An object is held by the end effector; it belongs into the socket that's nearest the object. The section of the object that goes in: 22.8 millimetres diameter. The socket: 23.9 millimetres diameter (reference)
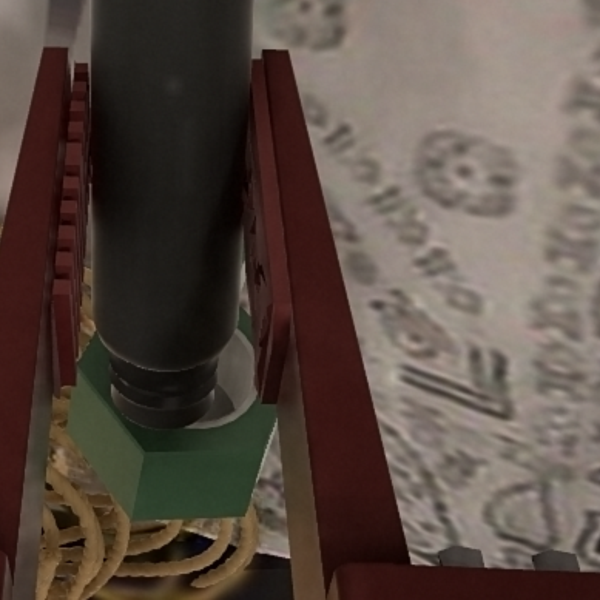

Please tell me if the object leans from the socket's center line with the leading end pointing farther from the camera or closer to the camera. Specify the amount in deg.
closer, 12°

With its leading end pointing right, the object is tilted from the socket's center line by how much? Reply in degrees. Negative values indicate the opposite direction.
9

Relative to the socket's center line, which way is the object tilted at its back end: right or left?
left

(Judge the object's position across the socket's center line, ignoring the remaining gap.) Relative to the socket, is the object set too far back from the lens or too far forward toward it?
Too far forward toward the lens, 14.3 mm.

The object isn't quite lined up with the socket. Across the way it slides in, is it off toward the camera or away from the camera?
toward

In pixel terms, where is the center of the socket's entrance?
(187, 362)

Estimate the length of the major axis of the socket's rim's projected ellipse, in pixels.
136 px

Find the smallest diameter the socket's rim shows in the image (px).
108 px

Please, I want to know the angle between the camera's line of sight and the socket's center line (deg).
39°

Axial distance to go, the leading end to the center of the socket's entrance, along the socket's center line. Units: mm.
8.1 mm

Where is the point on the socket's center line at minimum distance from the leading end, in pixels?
(193, 332)

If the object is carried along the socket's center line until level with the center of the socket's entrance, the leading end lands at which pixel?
(156, 426)
